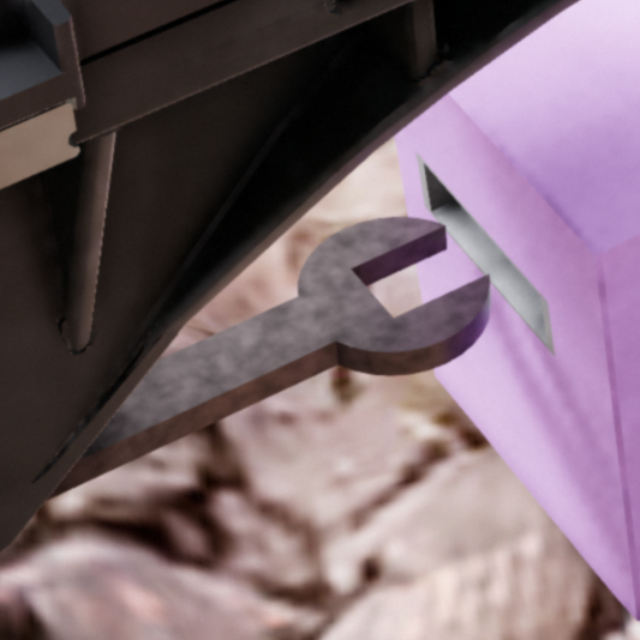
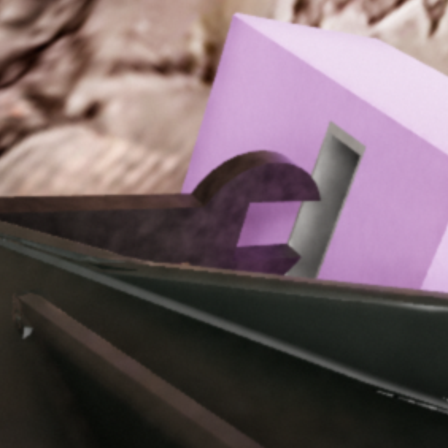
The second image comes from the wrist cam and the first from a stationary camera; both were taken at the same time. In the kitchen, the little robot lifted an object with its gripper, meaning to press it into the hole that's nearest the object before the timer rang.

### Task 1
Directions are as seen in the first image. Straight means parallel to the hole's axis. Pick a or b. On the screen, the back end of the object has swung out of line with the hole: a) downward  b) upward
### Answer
b
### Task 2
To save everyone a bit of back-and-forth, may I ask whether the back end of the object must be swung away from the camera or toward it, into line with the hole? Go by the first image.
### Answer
Away
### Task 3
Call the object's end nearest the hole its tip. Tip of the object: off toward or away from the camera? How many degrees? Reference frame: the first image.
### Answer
Away, 4°
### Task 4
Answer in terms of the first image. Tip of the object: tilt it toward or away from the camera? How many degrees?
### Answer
Toward, 4°
